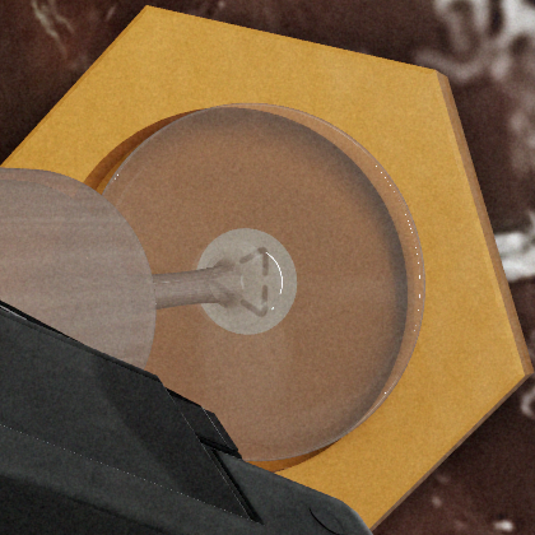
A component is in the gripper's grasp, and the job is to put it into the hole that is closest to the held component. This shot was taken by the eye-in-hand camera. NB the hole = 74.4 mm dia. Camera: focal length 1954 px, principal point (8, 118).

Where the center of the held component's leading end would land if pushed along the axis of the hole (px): (255, 280)
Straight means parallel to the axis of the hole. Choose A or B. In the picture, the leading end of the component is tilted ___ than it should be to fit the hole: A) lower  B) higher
B
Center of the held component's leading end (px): (248, 280)
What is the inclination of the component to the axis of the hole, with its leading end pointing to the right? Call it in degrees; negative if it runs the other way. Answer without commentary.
4
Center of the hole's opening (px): (222, 291)
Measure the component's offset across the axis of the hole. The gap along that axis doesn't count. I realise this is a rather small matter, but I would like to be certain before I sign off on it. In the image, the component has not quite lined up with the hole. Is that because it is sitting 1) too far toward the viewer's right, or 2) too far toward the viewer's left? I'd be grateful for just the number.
1
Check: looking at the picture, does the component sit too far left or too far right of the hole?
Too far right
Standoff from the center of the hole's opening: 0.55 cm
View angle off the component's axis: 18°
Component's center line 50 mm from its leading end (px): (158, 291)
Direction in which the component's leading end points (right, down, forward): [0.43, 0.04, 0.90]
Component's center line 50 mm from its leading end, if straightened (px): (175, 281)
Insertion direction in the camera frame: [0.37, 0.08, 0.93]
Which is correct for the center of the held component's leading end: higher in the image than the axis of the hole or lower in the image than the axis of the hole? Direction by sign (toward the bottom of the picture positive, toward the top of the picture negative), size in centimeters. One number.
-0.21
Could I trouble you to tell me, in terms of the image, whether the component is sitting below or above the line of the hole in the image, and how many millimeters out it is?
Above, 2.1 mm
